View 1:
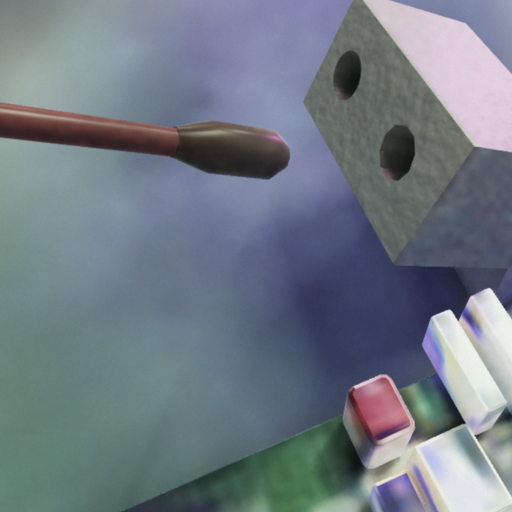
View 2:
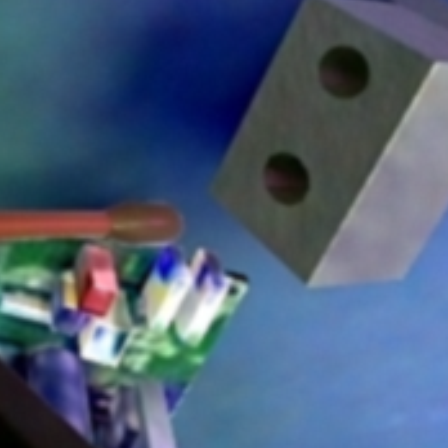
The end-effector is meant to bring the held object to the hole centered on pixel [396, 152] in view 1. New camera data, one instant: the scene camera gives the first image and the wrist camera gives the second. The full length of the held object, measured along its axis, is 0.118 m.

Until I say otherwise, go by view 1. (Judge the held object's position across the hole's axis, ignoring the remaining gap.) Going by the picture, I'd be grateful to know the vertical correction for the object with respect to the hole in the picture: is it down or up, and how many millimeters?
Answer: Up, 4 mm

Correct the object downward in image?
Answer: No

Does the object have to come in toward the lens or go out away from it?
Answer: out
